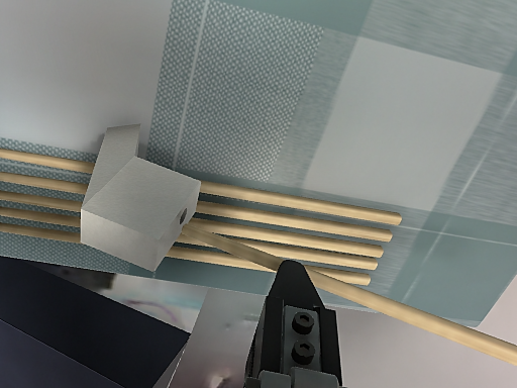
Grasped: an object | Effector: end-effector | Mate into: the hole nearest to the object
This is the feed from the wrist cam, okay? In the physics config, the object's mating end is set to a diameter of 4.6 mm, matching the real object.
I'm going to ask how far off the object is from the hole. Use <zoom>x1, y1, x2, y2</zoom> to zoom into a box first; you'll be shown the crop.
<zoom>130, 160, 260, 290</zoom>
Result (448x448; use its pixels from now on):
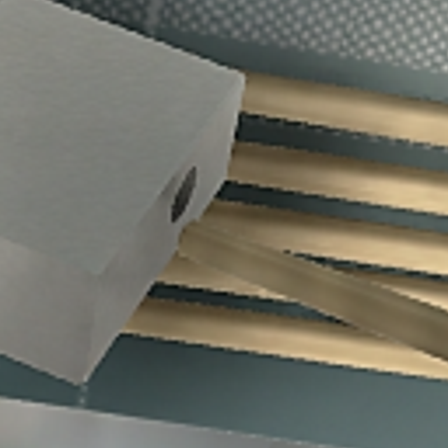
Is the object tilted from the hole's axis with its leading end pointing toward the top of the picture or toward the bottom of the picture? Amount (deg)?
0.6° down
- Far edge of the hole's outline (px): [190, 197]
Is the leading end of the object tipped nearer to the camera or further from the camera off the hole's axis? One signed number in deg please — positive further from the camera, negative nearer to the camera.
3.9
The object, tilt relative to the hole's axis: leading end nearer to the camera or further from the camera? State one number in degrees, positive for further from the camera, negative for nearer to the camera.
3.9
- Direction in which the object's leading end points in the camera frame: [-0.93, -0.33, 0.17]
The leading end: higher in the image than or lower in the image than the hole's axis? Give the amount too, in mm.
4 mm lower
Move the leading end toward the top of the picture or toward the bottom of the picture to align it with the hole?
Up
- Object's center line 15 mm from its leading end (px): [312, 285]
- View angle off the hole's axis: 77.1°
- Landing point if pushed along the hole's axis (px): [163, 228]
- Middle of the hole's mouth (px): [184, 194]
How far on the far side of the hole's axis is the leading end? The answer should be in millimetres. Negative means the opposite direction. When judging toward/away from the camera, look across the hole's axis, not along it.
-3
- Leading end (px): [182, 235]
